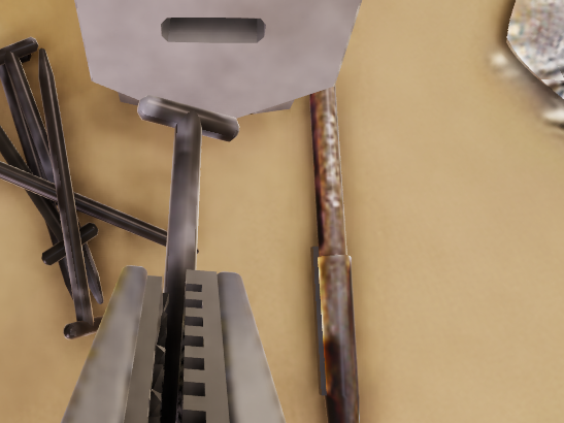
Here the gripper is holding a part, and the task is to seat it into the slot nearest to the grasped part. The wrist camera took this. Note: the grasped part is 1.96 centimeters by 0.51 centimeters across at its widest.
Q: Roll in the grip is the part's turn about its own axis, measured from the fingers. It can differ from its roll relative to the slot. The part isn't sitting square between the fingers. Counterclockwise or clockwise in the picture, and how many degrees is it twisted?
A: Clockwise, 18°
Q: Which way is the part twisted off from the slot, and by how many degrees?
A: Clockwise, 21°
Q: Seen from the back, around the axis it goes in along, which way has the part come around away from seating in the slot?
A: Clockwise
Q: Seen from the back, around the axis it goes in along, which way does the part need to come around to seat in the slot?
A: Counterclockwise
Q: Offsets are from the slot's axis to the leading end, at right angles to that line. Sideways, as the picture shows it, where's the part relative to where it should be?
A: Too far left
